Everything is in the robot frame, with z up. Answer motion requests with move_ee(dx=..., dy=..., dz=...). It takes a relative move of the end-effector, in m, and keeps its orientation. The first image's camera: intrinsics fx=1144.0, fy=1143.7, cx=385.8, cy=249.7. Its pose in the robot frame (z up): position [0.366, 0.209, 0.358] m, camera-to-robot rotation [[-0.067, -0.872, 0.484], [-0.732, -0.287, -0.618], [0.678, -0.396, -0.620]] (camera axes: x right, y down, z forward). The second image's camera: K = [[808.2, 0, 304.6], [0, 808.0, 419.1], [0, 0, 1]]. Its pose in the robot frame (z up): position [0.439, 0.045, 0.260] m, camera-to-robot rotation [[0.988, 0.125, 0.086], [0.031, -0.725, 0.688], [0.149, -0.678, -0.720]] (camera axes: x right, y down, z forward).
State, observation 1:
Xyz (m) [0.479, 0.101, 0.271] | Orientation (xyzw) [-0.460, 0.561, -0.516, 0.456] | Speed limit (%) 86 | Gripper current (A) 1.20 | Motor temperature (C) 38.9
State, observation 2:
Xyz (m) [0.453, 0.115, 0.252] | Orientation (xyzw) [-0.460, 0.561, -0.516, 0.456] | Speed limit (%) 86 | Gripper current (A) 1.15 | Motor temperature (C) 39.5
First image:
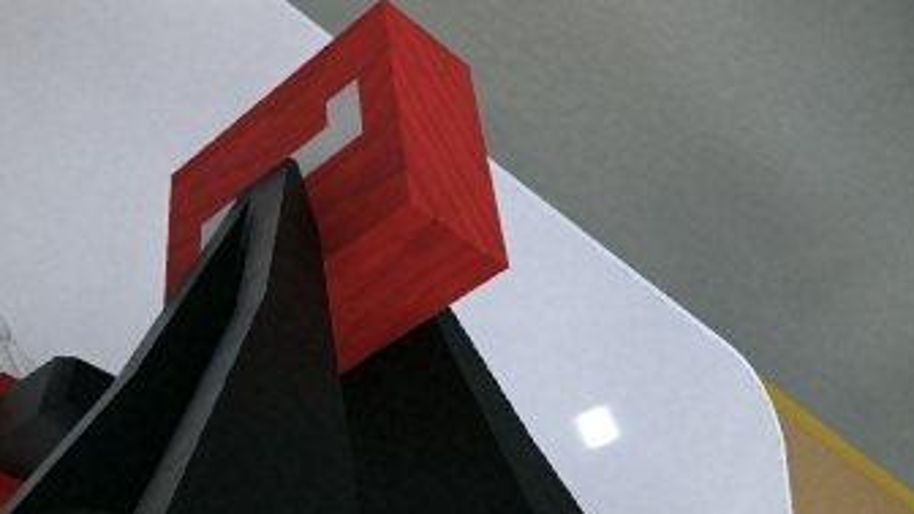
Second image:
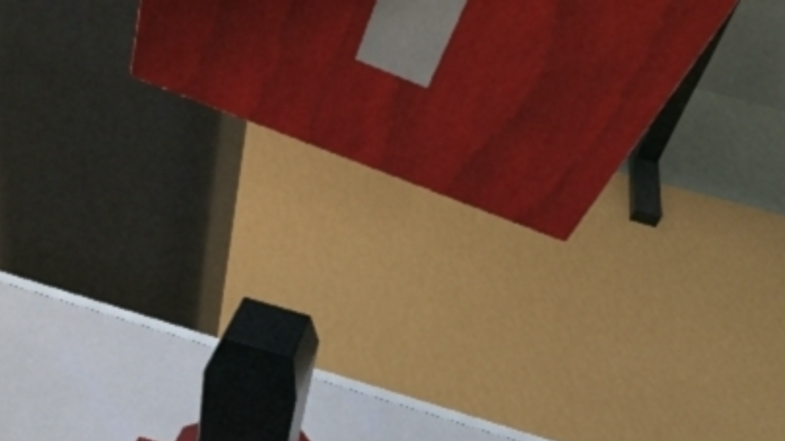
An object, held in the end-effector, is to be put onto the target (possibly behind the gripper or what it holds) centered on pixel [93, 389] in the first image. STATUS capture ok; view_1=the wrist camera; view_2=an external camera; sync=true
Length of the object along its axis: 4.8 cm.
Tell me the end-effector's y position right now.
0.115
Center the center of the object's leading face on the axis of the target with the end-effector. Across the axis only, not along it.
move_ee(dx=-0.006, dy=0.003, dz=0.000)
